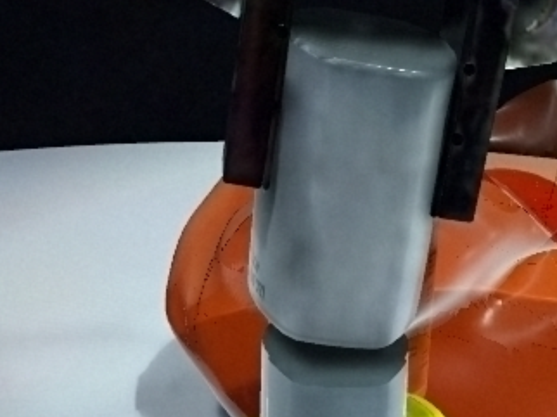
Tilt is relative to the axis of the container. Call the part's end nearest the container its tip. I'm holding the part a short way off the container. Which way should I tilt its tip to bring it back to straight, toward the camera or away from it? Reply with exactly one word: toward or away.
toward

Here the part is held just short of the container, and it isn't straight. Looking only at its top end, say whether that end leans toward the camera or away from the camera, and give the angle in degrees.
Toward the camera, 4°

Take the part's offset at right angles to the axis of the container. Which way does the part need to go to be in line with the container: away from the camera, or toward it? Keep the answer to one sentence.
It needs to go toward the camera.

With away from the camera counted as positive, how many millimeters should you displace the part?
-10.7 mm

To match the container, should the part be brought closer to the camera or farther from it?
Closer

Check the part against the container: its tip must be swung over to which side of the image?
Right

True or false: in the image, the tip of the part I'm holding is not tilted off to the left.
False

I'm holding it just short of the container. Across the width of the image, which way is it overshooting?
To the left.
